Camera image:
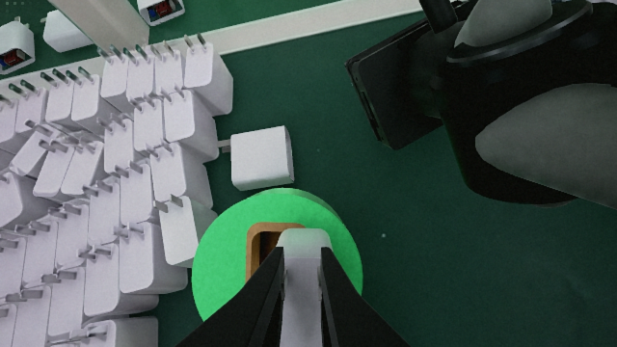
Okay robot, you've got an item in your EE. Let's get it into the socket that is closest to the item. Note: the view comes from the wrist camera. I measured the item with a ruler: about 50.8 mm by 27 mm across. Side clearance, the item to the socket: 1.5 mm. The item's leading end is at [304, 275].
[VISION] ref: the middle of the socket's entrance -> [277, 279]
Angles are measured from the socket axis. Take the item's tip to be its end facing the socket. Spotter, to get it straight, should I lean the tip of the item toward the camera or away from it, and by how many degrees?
Away from the camera, 2°

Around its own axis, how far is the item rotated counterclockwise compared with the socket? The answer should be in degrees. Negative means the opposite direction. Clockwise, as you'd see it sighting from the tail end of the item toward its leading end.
+1

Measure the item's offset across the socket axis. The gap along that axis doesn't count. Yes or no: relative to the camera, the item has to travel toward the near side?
No

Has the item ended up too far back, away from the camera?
No
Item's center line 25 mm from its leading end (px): [303, 294]
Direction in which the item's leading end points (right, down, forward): [0.00, -0.04, 1.00]
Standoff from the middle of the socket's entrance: 8.7 mm
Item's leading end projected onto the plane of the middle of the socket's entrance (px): [304, 269]
